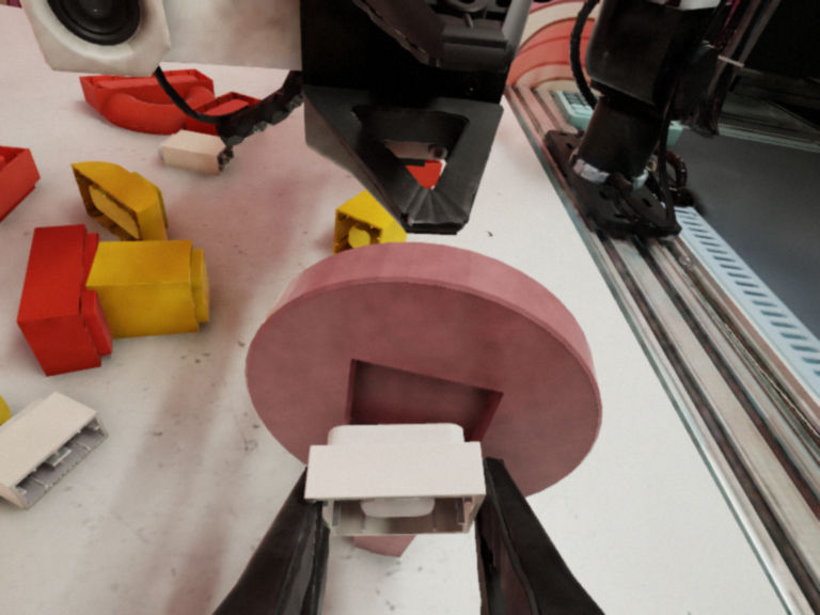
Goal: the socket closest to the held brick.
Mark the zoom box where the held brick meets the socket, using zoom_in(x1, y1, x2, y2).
zoom_in(270, 290, 580, 600)
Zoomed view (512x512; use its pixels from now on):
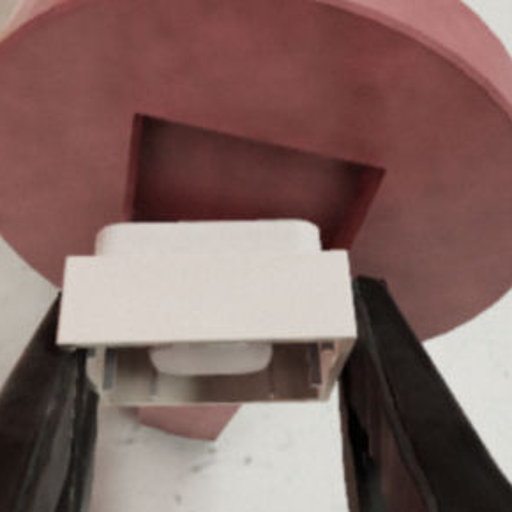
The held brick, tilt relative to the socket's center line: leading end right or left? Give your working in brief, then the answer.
Leading end at [210, 261]
10 mm back along its center line: [210, 340]
If it were straight, that would be at [196, 332]
The difference has a component of 15.5 px right
At about 8.09 px/mm, that's 15.5 / 8.09 = 1.9 mm
Its rear end leans asin(1.9 / 10) = 11° that way, so its leading end points left
Final answer: Left
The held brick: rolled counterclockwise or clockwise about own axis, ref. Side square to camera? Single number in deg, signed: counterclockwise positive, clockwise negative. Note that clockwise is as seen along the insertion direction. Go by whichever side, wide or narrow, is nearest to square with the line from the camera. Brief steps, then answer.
Across its leading end, its midline runs from [108, 263] to [312, 259]
Square to the camera, that would run from [108, 263] to [311, 260]
So it's rolled about 1° counterclockwise
Final answer: 1
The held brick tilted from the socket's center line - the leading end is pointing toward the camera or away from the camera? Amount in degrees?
Toward, 12°
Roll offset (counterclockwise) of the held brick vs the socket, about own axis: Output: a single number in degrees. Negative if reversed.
9
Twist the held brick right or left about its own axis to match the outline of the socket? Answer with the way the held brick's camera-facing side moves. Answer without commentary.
Right
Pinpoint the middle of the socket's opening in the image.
[239, 216]
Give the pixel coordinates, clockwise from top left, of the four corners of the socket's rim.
[133, 112], [387, 169], [325, 301], [118, 254]
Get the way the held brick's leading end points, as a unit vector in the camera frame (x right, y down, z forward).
[-0.02, -0.79, 0.61]
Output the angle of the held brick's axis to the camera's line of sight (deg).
70°
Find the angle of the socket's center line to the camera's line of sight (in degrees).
54°
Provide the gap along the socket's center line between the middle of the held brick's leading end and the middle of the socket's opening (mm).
7.7 mm
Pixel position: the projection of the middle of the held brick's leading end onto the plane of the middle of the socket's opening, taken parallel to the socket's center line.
[219, 214]
